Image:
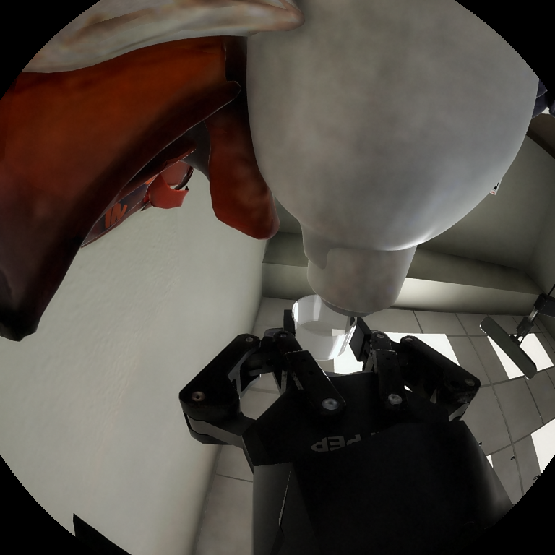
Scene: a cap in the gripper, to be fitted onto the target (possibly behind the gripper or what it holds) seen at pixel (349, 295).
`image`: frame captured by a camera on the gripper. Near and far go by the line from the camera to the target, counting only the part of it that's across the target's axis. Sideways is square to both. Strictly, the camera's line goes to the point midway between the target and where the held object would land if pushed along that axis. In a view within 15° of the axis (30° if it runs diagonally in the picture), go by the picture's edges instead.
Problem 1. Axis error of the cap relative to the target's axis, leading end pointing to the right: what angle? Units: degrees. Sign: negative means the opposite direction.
-1
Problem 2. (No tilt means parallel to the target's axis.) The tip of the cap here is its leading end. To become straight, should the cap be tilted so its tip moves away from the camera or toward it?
It should be tilted so its tip moves toward the camera.
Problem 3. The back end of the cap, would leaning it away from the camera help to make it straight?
Yes
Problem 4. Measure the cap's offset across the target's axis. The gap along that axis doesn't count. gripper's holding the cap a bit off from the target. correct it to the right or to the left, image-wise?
to the right
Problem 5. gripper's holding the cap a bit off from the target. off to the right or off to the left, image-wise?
to the left
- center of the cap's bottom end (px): (324, 313)
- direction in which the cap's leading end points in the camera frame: [0.03, -0.86, -0.51]
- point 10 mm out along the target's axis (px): (346, 307)
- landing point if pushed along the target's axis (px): (329, 292)
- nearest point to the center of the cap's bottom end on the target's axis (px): (343, 316)
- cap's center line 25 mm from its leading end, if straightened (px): (319, 337)
